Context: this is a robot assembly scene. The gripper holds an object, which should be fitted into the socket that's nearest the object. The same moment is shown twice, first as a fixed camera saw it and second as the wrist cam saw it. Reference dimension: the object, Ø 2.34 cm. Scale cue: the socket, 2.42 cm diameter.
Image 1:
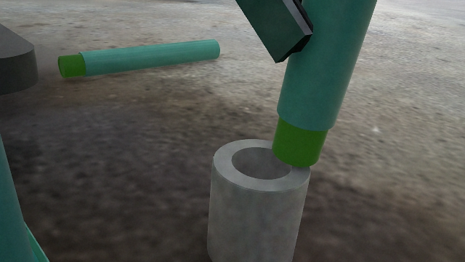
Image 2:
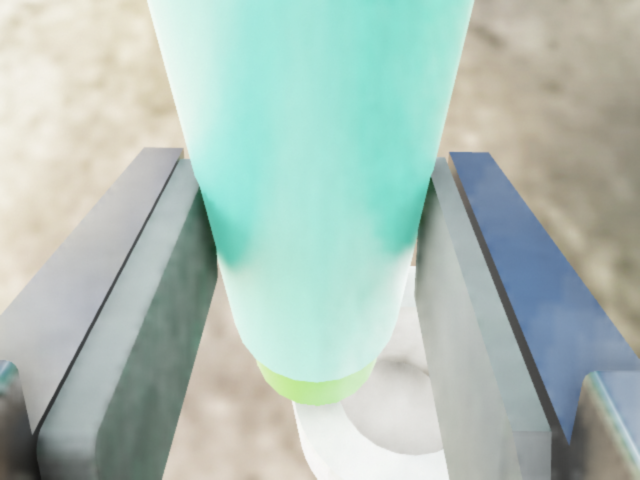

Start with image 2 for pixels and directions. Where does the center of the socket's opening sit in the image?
(410, 378)

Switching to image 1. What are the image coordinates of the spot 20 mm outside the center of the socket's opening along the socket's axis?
(267, 116)

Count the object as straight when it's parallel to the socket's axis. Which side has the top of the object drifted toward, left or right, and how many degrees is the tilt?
Right, 5°

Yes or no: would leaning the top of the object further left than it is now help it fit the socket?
yes

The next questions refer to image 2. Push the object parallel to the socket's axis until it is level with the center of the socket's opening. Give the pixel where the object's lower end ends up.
(316, 348)

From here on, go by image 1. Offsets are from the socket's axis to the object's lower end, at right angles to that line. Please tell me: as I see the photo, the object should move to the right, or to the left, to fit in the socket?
To the left

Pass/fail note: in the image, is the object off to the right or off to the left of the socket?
Off to the right

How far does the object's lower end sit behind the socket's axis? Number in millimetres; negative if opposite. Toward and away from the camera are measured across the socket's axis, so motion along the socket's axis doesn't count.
10

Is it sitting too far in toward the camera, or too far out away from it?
Too far out away from it

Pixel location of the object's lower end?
(294, 153)

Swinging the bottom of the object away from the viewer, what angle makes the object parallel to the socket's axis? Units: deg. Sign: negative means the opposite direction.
-3

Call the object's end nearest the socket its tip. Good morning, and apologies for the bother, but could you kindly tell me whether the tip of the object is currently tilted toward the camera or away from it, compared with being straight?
Away

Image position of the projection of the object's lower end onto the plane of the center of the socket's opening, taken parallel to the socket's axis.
(294, 155)

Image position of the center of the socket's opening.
(261, 162)

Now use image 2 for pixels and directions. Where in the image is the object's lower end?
(316, 347)

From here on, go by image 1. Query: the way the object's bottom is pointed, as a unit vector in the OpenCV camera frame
[-0.15, 0.85, 0.51]

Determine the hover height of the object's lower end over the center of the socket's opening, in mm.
1

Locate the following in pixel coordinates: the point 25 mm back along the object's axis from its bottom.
(310, 99)

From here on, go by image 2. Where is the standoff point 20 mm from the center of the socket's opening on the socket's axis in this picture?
(426, 347)
